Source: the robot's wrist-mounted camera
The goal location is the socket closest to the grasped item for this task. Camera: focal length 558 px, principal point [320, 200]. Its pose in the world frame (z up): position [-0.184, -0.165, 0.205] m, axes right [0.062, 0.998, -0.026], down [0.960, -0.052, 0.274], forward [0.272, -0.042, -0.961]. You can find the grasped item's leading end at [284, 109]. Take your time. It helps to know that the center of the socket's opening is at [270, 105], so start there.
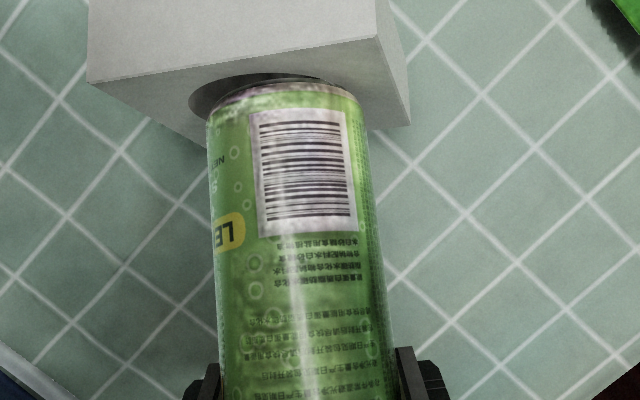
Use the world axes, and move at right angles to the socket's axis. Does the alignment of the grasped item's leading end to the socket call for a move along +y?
No
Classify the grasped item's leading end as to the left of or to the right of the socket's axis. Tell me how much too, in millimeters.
5.1 mm right
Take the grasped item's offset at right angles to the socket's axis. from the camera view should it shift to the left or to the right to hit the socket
to the left
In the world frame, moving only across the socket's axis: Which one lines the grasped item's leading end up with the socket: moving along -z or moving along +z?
-z
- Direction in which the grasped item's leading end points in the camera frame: [-0.10, -0.97, 0.23]
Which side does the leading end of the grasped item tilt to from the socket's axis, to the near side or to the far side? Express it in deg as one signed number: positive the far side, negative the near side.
+3
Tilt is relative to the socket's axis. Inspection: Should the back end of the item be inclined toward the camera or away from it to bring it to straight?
The back end should be inclined 3° away from the camera.
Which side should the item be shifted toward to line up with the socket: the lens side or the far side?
the far side
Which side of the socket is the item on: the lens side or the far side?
the lens side
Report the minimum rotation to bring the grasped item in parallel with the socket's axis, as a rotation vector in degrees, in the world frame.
[2, 3, -3]
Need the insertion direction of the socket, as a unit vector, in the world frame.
[-0.90, 0.00, -0.44]
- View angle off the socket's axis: 70 degrees
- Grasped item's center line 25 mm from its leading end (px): [290, 175]
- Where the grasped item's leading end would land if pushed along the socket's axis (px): [284, 102]
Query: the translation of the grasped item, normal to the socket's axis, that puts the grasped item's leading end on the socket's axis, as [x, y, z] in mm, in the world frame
[1.2, -5.4, -2.3]
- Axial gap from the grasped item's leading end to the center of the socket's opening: 2.7 mm
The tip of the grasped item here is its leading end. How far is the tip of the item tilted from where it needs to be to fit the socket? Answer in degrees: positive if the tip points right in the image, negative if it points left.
-3°
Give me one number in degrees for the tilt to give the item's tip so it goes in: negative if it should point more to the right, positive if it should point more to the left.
-3°
